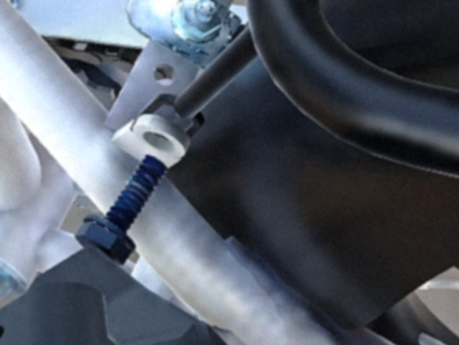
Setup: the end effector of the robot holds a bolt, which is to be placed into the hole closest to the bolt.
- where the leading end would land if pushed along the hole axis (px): x=166, y=142
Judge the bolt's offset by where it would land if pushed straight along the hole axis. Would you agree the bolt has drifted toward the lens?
Yes
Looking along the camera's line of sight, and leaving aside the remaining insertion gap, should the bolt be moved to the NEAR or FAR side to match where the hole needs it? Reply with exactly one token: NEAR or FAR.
FAR
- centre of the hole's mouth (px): x=158, y=141
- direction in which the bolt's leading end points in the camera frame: [0.53, -0.75, 0.40]
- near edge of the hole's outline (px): x=162, y=135
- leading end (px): x=156, y=163
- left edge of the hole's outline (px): x=143, y=133
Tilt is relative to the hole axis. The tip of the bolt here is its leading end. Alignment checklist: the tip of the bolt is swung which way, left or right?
right
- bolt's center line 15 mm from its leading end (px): x=116, y=223
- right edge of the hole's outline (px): x=174, y=149
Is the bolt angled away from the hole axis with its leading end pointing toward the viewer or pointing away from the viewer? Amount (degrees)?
toward, 4.5°
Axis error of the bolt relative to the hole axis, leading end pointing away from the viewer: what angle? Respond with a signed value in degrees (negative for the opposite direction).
-4.5
